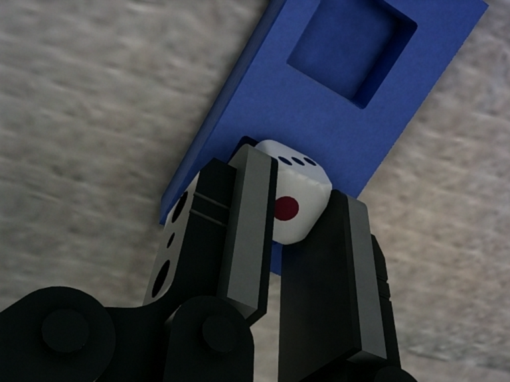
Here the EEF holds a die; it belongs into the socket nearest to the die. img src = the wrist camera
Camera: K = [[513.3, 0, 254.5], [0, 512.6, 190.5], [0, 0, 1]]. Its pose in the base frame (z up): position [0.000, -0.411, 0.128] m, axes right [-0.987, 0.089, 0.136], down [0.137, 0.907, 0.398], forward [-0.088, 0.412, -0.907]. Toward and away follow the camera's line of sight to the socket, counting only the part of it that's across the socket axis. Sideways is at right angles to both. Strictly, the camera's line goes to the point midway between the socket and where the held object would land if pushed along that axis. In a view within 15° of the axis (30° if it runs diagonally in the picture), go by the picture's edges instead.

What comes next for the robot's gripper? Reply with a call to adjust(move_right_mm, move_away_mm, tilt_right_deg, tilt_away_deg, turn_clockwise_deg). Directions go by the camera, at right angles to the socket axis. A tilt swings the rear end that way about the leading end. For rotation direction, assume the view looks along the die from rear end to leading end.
adjust(-4.6, 3.2, 3, -2, 2)

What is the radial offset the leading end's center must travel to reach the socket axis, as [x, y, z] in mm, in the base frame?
[3.5, 4.3, 0.0]

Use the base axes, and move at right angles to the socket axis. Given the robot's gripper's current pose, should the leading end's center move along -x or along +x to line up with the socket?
+x

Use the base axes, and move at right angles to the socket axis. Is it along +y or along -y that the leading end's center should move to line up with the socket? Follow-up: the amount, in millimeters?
4.3 mm +y

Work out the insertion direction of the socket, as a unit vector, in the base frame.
[0.00, 0.00, -1.00]

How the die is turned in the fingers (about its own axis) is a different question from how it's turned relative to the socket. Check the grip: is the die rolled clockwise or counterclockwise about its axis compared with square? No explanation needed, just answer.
Counterclockwise
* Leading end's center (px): (274, 176)
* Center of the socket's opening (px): (260, 193)
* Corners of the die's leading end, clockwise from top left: (261, 132), (320, 162), (286, 216), (228, 190)
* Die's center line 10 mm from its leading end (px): (280, 195)
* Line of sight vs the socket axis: 25.3°
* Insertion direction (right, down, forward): [-0.14, -0.40, 0.91]
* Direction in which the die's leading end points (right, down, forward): [-0.10, -0.44, 0.89]
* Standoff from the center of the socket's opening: 1.2 mm
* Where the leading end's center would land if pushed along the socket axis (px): (273, 174)
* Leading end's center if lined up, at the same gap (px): (261, 195)
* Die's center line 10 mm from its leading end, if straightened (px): (282, 193)
